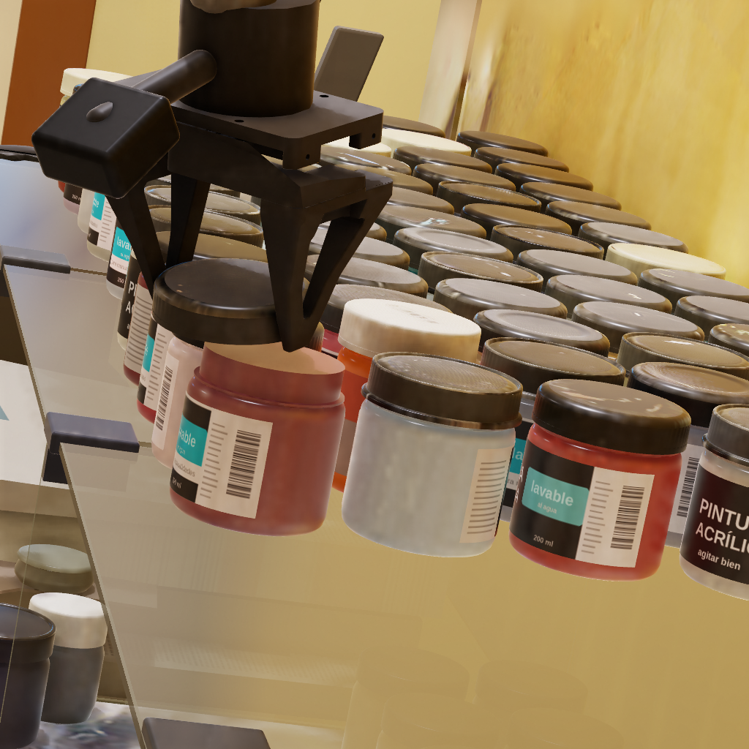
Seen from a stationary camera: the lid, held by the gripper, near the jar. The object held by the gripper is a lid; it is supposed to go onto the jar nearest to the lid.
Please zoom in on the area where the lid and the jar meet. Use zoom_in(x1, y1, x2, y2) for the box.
zoom_in(20, 40, 460, 480)
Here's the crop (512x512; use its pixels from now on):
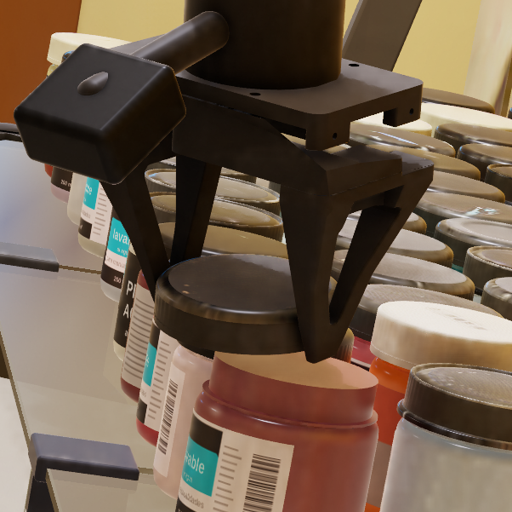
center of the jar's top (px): (296, 366)
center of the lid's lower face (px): (247, 320)
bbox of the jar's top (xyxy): [213, 344, 378, 389]
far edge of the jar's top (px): (298, 350)
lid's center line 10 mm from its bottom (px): (249, 295)
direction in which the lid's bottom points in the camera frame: [-0.07, 0.93, 0.36]
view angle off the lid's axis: 70°
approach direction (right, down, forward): [-0.18, 0.96, 0.20]
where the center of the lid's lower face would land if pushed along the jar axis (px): (241, 354)
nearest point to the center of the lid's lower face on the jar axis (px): (302, 333)
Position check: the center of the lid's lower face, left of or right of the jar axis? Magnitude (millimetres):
20.6 mm left
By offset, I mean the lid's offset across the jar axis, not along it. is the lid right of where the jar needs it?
no
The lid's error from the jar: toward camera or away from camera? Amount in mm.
Away from camera, 4.4 mm.
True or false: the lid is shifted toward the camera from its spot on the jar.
False
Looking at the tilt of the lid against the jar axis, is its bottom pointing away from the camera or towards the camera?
away
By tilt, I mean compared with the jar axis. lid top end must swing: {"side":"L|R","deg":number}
{"side":"R","deg":6}
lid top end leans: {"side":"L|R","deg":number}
{"side":"L","deg":6}
